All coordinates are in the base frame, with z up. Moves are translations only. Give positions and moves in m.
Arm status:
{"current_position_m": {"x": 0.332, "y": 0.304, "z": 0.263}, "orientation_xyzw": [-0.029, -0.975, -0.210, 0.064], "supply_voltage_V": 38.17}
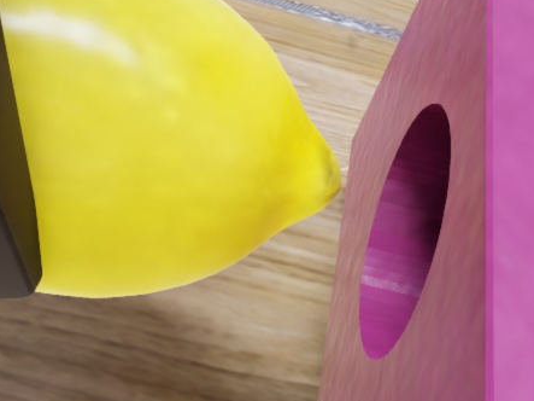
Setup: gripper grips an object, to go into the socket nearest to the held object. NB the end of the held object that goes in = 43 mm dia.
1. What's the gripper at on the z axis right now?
0.263 m

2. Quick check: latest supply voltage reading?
38.17 V
